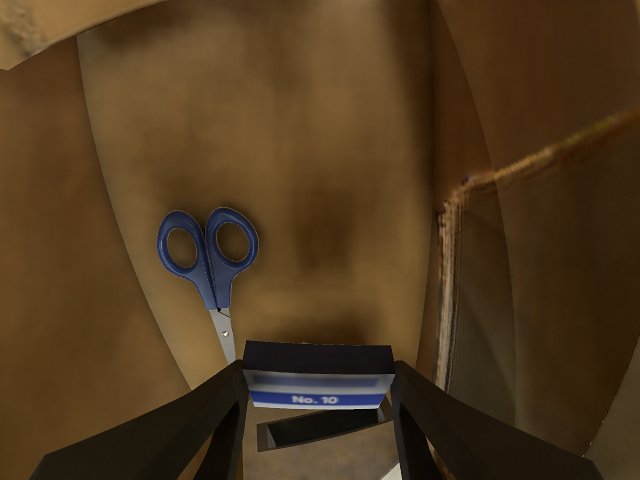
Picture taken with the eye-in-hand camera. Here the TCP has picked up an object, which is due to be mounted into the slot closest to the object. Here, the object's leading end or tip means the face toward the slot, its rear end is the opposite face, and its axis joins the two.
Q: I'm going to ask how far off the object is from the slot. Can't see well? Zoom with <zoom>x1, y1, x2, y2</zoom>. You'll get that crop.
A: <zoom>200, 270, 410, 480</zoom>
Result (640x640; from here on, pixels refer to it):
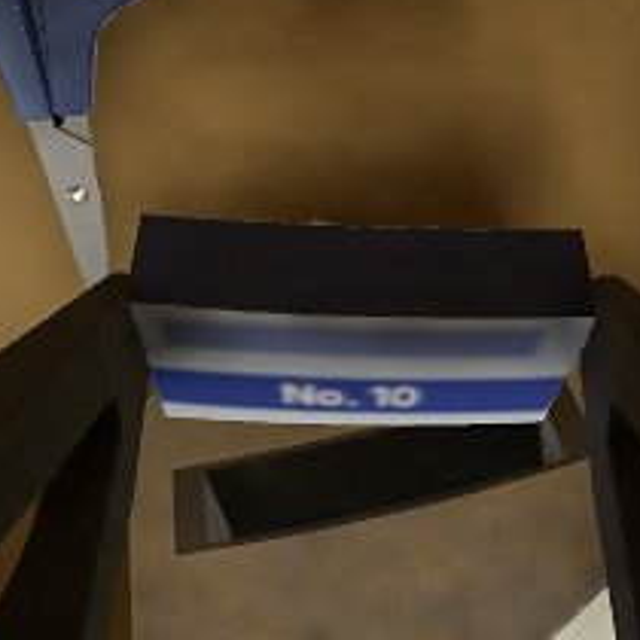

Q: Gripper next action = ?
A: Tilt the object's rear end 9° left and 17° away from the camera, pivoting on its leading end. Roll it 11° counterclockwise, as seen from its rear end. Then slide it straight in.
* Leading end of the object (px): (355, 383)
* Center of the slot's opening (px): (379, 470)
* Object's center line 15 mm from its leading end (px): (360, 325)
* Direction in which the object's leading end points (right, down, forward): [-0.05, 0.83, 0.56]
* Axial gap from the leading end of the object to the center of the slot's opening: 0.019 m
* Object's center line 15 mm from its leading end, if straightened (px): (334, 302)
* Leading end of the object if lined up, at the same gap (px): (356, 383)
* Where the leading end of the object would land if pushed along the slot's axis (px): (378, 470)
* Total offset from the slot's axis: 0.000 m
